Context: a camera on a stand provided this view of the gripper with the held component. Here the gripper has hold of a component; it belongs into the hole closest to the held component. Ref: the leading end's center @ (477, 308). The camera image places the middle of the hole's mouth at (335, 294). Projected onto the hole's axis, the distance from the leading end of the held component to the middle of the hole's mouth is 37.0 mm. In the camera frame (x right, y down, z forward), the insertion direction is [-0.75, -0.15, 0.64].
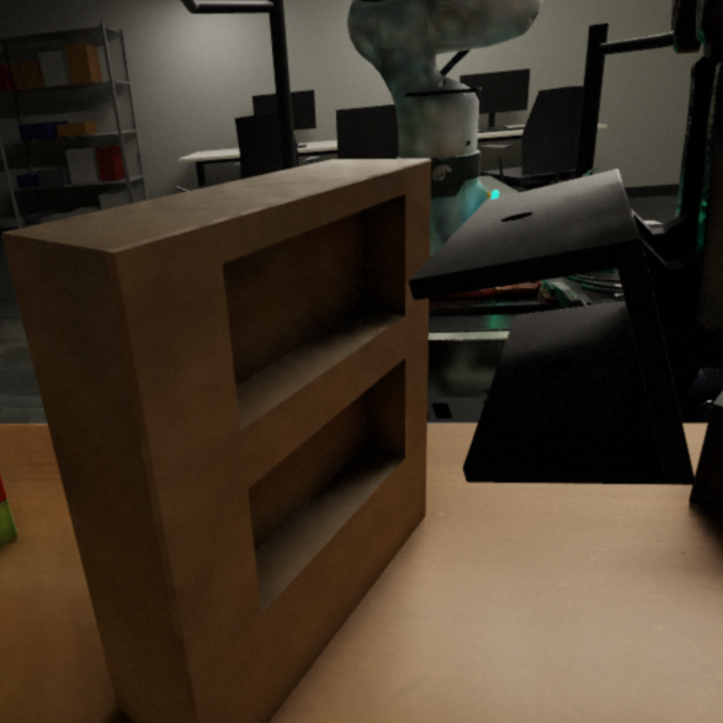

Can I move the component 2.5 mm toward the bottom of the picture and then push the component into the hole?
Not yet. Swing the component's tail end 20° toward the bottom of the picture and 4° to the near side, pivoting on its leading end. Then make that move, and slide it straight in.

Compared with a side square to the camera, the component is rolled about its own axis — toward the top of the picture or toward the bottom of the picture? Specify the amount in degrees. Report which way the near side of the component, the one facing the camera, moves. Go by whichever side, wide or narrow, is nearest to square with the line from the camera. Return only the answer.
Down, 17°
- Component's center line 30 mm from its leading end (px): (642, 281)
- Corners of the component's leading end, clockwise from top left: (405, 277), (484, 201), (517, 325), (465, 482)
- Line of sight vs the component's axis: 77°
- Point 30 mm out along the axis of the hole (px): (445, 314)
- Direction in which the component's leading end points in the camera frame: [-0.81, 0.18, 0.56]
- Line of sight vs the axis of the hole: 58°
